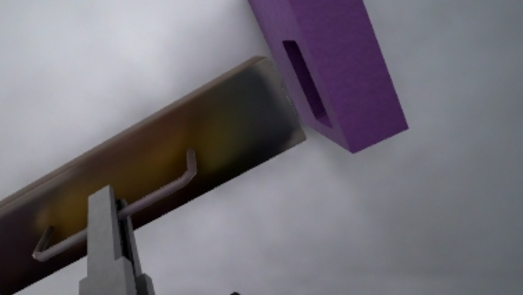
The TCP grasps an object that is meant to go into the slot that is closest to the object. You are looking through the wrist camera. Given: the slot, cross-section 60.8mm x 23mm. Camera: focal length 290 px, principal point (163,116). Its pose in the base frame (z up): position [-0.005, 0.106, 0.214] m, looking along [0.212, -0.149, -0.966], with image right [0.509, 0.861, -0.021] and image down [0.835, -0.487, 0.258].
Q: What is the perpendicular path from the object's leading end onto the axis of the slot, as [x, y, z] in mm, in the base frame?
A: [2.6, -0.1, -6.6]

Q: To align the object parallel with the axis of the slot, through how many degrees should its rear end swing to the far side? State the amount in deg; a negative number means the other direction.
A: 2

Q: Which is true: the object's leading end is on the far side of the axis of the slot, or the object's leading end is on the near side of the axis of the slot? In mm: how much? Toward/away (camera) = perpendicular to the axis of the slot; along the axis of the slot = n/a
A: Unclear from this view: somewhere between 16.0 mm to the near side and 5.0 mm to the near side. A closer look or another angle would help.

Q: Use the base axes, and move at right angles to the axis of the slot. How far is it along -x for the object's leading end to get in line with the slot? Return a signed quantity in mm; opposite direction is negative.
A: -2.6

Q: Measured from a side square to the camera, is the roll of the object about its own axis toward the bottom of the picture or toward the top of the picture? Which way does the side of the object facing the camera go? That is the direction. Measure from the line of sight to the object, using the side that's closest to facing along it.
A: Down

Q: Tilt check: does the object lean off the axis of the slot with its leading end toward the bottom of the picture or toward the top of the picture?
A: Up

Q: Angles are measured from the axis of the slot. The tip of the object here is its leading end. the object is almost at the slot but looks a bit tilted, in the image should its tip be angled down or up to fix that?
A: its tip should be angled down.

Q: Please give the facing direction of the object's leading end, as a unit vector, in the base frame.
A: [0.01, 1.00, -0.05]

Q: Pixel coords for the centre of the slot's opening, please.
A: (306,84)

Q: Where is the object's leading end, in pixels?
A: (282,96)

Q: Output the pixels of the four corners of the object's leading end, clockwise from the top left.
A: (256,54), (268,55), (309,139), (294,130)

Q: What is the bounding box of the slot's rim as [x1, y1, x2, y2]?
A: [281, 40, 334, 130]

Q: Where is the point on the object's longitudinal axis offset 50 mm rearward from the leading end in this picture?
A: (211,135)

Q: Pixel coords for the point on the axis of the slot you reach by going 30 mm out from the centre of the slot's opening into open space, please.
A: (263,106)

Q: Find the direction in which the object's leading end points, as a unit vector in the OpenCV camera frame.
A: [0.87, -0.49, -0.10]

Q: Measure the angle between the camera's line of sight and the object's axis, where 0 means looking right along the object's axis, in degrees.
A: 75°

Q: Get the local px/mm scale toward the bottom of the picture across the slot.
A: 1.6

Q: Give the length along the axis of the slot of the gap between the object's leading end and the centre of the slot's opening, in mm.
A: 18.1 mm

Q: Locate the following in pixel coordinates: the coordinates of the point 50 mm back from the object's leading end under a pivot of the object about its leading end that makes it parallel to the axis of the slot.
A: (209,132)

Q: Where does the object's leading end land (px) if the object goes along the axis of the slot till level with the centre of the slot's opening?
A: (310,82)
